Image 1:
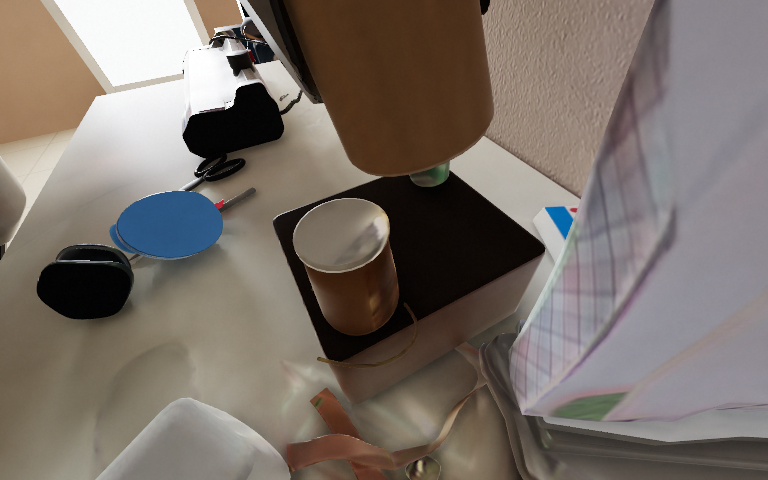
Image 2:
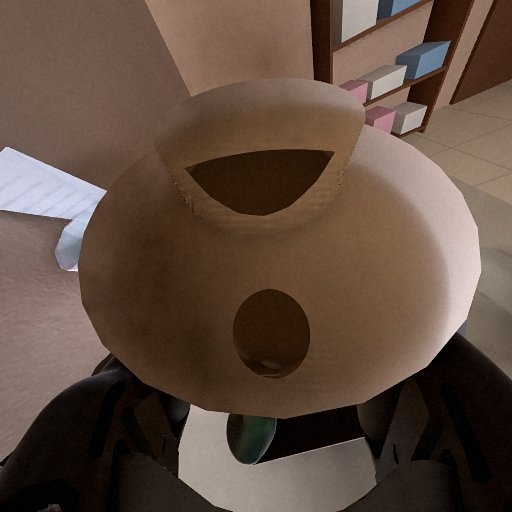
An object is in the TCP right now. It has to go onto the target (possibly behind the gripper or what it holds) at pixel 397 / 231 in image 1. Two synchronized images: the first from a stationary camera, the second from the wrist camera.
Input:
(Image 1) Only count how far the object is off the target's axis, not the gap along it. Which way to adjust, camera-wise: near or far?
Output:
Far.

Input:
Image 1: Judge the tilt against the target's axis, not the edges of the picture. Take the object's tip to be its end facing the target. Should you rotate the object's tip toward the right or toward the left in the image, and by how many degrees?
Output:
Toward the left, 15.7°

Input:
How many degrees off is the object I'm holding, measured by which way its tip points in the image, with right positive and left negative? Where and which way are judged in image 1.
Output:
15.7°

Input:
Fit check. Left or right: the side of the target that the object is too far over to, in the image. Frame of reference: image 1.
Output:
Right

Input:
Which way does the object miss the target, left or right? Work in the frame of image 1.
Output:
right

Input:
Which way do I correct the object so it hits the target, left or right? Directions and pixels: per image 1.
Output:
left

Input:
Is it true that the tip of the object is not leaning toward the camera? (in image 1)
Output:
No
